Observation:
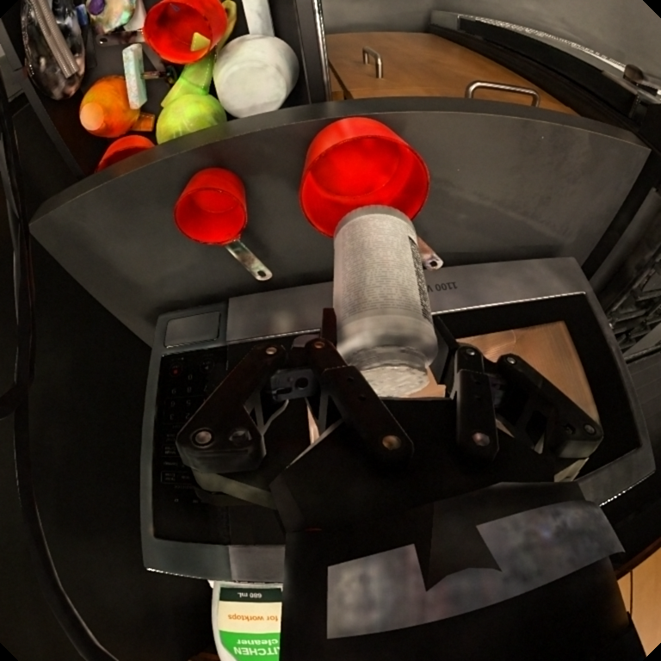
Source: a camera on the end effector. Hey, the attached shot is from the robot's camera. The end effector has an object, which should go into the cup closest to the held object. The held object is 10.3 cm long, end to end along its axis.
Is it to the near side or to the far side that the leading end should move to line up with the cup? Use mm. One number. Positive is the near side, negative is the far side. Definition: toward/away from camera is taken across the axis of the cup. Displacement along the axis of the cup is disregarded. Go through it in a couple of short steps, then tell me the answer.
Leading end at [374, 234], cup at [366, 195]
Gap along the axis ≈ 29.8 mm
Pushed straight in, it lands at [365, 206]
Its miss has a component of 10.6 px to the far side
Scale that way ≈ 1.08 px/mm
Offset = 10.6 / 1.08 = 9.8 mm
So: +9.8

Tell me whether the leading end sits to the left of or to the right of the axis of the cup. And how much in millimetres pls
2.9 mm left

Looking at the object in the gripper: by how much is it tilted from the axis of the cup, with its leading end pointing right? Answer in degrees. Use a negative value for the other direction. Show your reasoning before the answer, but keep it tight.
Leading end at [374, 234]
50 mm back along its center line: [380, 294]
If it were straight, that would be at [392, 296]
The difference has a component of 11.1 px left
At about 1.79 px/mm, that's 11.1 / 1.79 = 6.2 mm
Its tail end leans asin(6.2 / 50) = 7° that way, so its leading end points right
So: +7

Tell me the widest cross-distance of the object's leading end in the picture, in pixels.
77

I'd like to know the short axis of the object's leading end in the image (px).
57

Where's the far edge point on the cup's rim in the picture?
[379, 237]

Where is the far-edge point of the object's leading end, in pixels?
[382, 259]

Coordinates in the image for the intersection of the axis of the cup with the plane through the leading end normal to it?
[375, 222]
